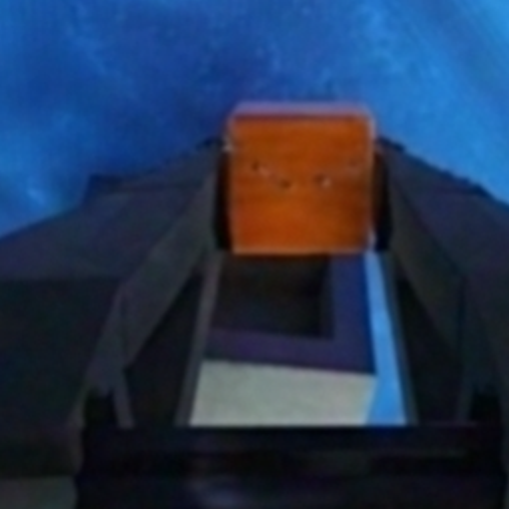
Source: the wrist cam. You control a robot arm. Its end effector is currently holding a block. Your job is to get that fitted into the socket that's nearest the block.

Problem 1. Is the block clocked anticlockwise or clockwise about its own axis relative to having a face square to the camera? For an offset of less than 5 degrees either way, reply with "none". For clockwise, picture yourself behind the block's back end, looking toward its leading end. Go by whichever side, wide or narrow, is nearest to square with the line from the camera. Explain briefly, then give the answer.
Across its leading end, its midline runs from x=234, y=236 to x=366, y=236
Square to the camera, that would run from x=234, y=236 to x=366, y=236
So it's rolled about 0°
Answer: none
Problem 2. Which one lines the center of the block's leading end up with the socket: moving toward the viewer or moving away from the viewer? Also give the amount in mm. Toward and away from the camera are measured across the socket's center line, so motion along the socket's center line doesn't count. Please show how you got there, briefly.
Leading end at x=300, y=236, socket at x=270, y=287
Gap along the axis ≈ 21.1 mm
Pushed straight in, it lands at x=284, y=314
Its miss has a component of 23.6 px toward the viewer
Scale that way ≈ 3.38 px/mm
Offset = 23.6 / 3.38 = 7.0 mm
Answer: 7.0 mm away
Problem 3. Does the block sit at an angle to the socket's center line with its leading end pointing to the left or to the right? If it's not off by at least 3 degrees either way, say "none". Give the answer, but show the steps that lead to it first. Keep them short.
Leading end at x=300, y=236
20 mm back along its center line: x=300, y=133
If it were straight, that would be at x=318, y=151
The difference has a component of 21.1 px to the left
At about 5.45 px/mm, that's 21.1 / 5.45 = 3.9 mm
Its back end leans asin(3.9 / 20) = 11° that way, so its leading end points to the right
Answer: Right
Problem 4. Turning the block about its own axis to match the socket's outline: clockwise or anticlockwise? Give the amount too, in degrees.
3 degrees anticlockwise
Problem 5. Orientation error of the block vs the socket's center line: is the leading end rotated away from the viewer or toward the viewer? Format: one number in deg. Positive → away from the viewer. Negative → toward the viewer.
-25
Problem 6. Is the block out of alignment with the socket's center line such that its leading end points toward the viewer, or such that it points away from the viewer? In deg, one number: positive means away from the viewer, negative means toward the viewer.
-25
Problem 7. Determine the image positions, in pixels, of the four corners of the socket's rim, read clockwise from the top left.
x=212, y=239, x=330, y=252, x=335, y=340, x=201, y=327
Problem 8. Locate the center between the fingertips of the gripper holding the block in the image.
x=300, y=174
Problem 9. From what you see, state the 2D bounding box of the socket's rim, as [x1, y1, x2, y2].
[201, 239, 335, 340]
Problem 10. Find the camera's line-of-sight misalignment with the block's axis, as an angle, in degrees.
76
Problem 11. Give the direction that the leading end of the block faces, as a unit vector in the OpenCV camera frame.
[-0.01, 0.99, 0.15]
